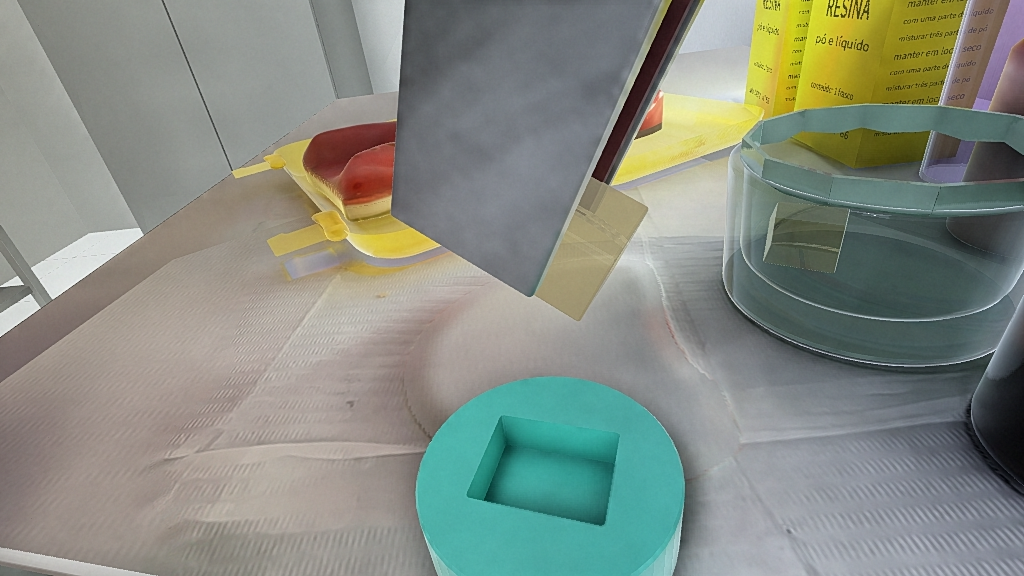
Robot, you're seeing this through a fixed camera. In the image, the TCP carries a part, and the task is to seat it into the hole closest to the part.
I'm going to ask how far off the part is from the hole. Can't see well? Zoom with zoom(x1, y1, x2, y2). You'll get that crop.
zoom(300, 136, 740, 576)
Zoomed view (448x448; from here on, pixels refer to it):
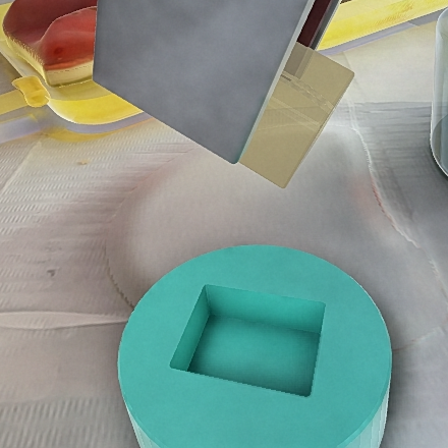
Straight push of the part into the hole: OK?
No. Swing the part's top 21° to the left and 17° further from the camera, pivoting on its leading end. Roll it 11° anticlockwise, as seen from its top. Move the part 3.1 mm to the left and 16.2 mm nearer to the camera. Then guide it straight in.
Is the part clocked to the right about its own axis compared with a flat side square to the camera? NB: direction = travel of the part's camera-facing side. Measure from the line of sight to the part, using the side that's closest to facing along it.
no
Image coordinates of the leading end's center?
[249, 128]
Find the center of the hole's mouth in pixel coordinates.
[250, 333]
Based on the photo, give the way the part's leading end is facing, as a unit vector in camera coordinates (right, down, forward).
[-0.26, 0.65, 0.71]
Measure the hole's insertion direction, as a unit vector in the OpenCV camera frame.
[0.11, 0.85, 0.52]
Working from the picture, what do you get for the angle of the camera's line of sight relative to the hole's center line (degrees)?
39°
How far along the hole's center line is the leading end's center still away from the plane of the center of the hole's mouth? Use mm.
30.5 mm
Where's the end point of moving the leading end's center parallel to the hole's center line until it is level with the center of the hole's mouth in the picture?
[261, 264]
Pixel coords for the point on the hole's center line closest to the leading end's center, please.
[234, 186]
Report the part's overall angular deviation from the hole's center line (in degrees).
27°
